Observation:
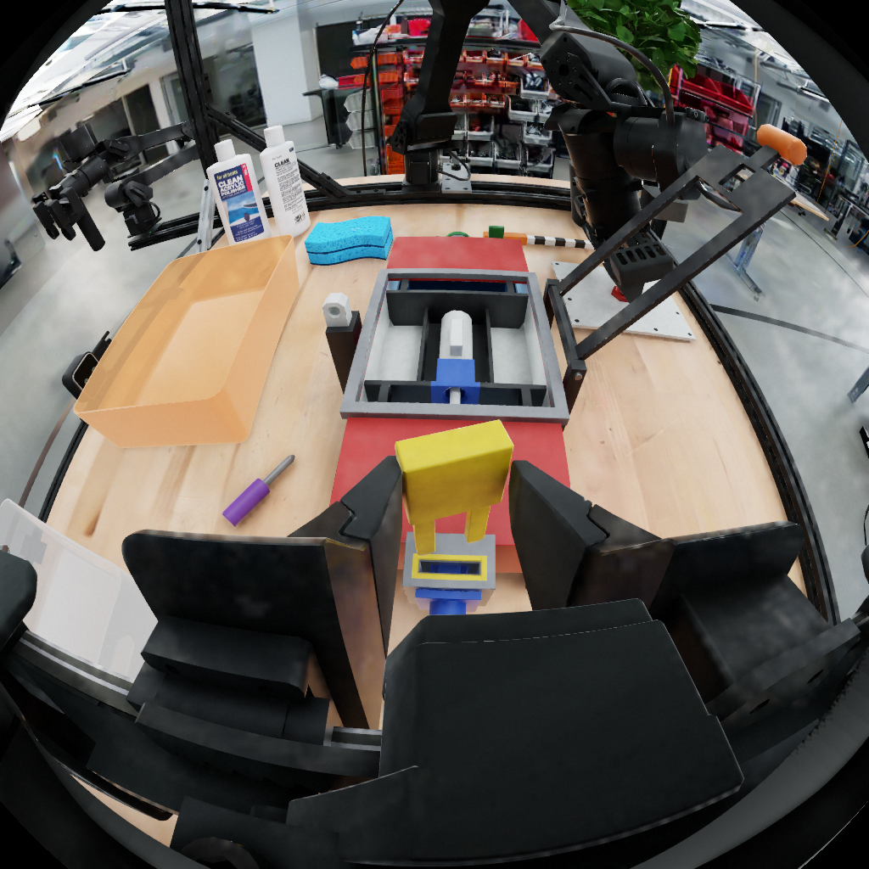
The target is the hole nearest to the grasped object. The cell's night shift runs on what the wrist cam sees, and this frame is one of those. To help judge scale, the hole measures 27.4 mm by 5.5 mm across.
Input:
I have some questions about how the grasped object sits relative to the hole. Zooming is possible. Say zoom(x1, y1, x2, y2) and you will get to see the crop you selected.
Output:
zoom(340, 410, 540, 610)
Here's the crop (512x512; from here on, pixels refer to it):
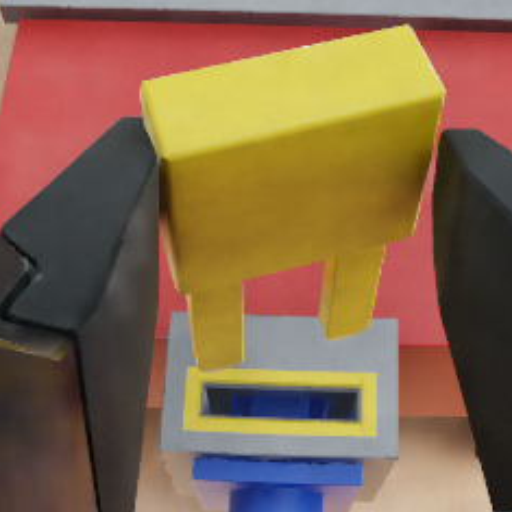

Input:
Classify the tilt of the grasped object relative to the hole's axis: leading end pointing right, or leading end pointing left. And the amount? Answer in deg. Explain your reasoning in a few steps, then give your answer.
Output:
Leading end at (281, 350)
50 mm back along its center line: (290, 150)
If it were straight, that would be at (287, 198)
The difference has a component of 1.8 px right
At about 9.34 px/mm, that's 1.8 / 9.34 = 0.2 mm
Its back end leans asin(0.2 / 50) = 0° that way
So: 0°

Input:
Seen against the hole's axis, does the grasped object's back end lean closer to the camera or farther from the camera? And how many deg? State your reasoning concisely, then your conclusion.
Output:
If it were straight, the grasped object would be seen about 19° from end-on
It's seen about 26° from end-on
Its back end leans 26 - 19 = 7° farther from the camera, so its leading end points closer to the camera
So: farther, 7°

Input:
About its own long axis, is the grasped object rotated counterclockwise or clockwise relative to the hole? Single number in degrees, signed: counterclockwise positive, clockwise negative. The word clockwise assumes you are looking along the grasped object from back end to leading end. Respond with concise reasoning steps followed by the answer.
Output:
Across its leading end, its midline runs from (202, 370) to (358, 329)
Matched to the hole, that would run from (199, 346) to (363, 352)
So it's rolled about 19° counterclockwise
So: 19

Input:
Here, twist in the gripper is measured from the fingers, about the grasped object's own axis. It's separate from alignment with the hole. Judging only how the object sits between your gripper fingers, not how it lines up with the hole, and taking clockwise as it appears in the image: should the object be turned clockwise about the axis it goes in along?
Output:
Yes

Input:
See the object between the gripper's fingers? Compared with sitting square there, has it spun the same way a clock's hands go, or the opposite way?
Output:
It has spun the opposite way to a clock's hands, by 15°.

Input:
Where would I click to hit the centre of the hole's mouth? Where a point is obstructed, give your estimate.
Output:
(280, 402)

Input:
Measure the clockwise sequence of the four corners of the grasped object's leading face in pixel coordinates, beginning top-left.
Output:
(199, 363), (355, 322), (361, 336), (204, 377)

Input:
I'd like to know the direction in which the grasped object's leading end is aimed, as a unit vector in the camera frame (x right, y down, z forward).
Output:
[0.01, 0.67, 0.74]

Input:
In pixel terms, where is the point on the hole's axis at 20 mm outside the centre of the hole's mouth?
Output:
(282, 368)

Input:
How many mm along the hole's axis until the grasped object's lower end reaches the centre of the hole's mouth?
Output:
30.0 mm

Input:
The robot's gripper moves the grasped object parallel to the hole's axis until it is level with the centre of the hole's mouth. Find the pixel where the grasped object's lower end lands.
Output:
(279, 403)

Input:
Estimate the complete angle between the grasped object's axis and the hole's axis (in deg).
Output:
7°
